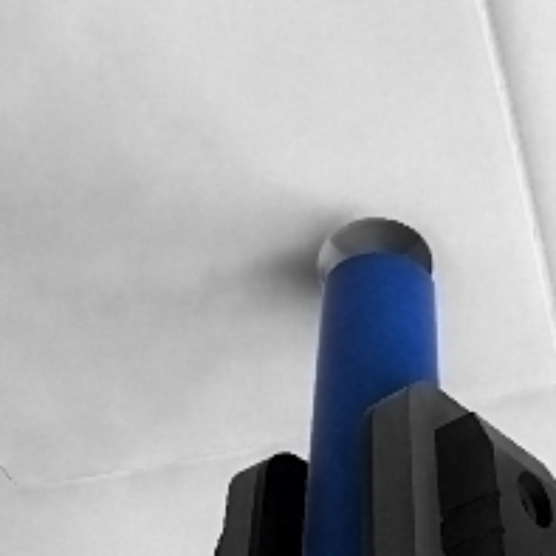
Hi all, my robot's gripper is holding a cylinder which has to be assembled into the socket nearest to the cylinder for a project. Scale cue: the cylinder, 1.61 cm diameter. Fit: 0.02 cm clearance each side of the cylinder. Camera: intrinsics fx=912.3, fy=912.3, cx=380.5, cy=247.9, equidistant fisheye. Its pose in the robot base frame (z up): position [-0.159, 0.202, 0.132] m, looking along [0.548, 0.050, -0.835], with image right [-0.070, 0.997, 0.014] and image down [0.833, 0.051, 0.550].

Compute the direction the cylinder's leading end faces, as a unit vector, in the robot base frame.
[-0.17, 0.01, -0.99]
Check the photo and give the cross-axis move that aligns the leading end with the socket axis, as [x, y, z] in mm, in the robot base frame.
[0.3, -0.5, 0.0]
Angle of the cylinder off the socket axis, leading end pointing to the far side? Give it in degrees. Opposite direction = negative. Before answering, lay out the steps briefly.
If it were straight, the cylinder would be seen about 36° from end-on
It's seen about 46° from end-on
Its rear end leans 46 - 36 = 10° to the far side, so its leading end points to the near side
Final answer: -10
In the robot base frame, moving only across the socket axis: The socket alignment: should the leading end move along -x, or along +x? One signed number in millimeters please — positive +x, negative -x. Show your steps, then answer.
Move right ≈ -0.5 mm, along [-0.08, 1.00, 0.00]
Move to the far side ≈ 0.3 mm, along [1.00, 0.08, 0.00]
x: -0.5 × -0.08 + 0.3 × 1.0 = 0.3 mm
Final answer: +0.3
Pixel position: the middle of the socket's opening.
[375, 267]
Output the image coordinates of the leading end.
[378, 291]
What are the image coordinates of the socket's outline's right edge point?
[432, 266]
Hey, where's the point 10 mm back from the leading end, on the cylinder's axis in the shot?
[377, 344]
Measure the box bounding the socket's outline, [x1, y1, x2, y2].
[318, 218, 431, 312]
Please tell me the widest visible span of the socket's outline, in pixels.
113
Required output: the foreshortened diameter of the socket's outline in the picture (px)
93
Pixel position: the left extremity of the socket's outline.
[317, 268]
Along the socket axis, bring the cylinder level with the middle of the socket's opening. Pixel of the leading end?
[378, 265]
